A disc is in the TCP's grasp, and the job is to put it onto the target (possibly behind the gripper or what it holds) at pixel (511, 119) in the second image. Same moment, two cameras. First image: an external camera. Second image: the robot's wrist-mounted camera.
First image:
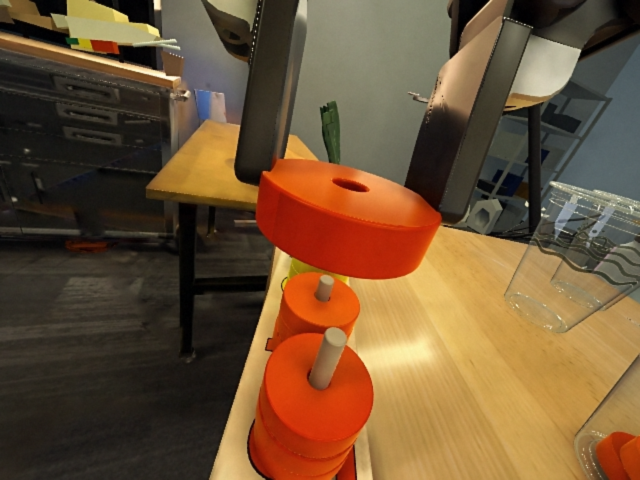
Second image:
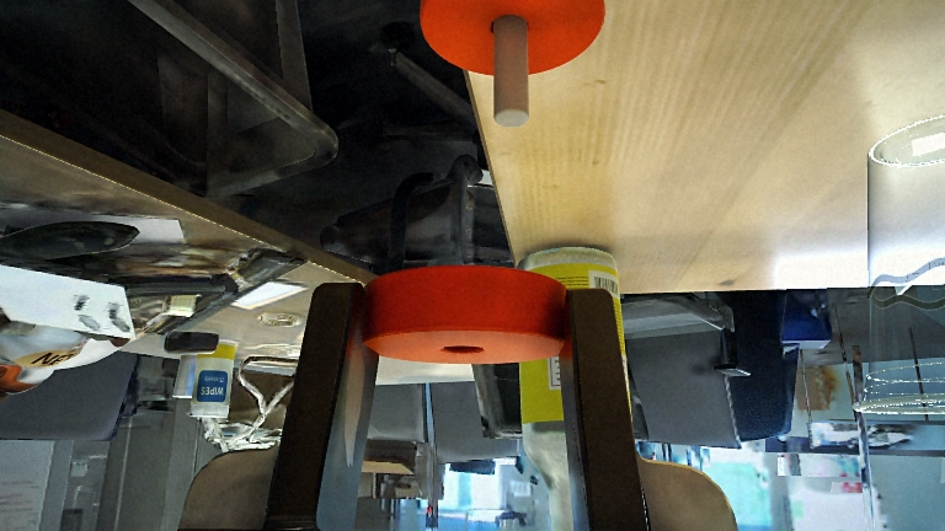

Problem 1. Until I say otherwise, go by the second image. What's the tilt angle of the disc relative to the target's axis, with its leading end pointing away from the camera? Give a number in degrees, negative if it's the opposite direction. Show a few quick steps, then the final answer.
Leading end at (465, 293)
10 mm back along its center line: (465, 348)
If it were straight, that would be at (465, 348)
The difference has a component of 0.1 px nearer to the camera
At about 0.91 px/mm, that's 0.1 / 0.91 = 0.1 mm
Its tail end leans asin(0.1 / 10) = 1° that way, so its leading end points further from the camera
Answer: 1

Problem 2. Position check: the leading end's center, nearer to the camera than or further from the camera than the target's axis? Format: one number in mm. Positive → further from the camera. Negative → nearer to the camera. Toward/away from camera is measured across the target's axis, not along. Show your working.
The second image: leading end at (465, 293), target at (511, 119)
The first image: leading end at (339, 228), target at (336, 335)
Let g be the gap along the axis, d the offset away from the second image's camera, and s the offset to the right in the second image
s ≈ -8.8 mm
In the second image it looks 30.3 mm out along the axis: 0.87 g + 0.49 d + 0.02 s = 30.3
In the first image it looks 21.0 mm out along the axis: 0.7 g - 0.68 d + 0.21 s = 21.0
Solving: g = 34.2 mm, d = 1.6 mm
Answer: 1.6

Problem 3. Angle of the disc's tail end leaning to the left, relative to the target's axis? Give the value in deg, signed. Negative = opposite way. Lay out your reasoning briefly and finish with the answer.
Leading end at (465, 293)
10 mm back along its center line: (465, 348)
If it were straight, that would be at (465, 348)
The difference has a component of 0.3 px to the left
At about 5.69 px/mm, that's 0.3 / 5.69 = 0.1 mm
Its tail end leans asin(0.1 / 10) = 1° that way, so its leading end points to the right
Answer: 1

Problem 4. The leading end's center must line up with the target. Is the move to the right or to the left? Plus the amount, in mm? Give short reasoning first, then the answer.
Leading end at (465, 293), target at (511, 119)
Gap along the axis ≈ 34.0 mm
Pushed straight on, it lands at (466, 124)
Its miss has a component of 45.3 px to the left
Scale that way ≈ 5.15 px/mm
Offset = 45.3 / 5.15 = 8.8 mm
Answer: 8.8 mm right
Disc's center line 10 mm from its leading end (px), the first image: (352, 186)
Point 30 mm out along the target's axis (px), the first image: (370, 249)
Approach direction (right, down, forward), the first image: [-0.24, 0.85, 0.46]
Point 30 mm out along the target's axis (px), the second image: (514, 269)
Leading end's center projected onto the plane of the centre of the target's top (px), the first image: (306, 333)
